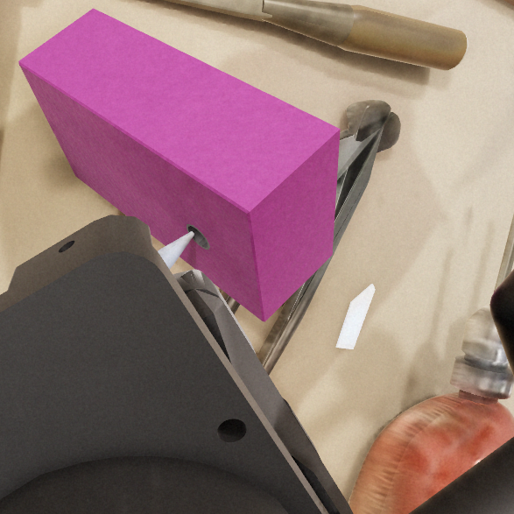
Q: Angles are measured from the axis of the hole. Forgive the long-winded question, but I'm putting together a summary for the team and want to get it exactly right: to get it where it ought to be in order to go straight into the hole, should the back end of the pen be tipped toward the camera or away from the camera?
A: Away
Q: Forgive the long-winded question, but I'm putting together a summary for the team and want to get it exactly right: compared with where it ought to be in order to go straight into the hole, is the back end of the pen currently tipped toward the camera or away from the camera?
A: Toward
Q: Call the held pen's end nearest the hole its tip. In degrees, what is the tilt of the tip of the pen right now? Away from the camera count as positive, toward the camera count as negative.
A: +7°
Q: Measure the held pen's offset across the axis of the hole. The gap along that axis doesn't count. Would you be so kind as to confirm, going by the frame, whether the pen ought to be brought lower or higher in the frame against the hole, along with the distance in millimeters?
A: Lower, 2.1 mm
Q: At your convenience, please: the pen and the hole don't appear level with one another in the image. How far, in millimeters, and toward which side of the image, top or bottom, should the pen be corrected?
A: Toward the bottom, 2.1 mm
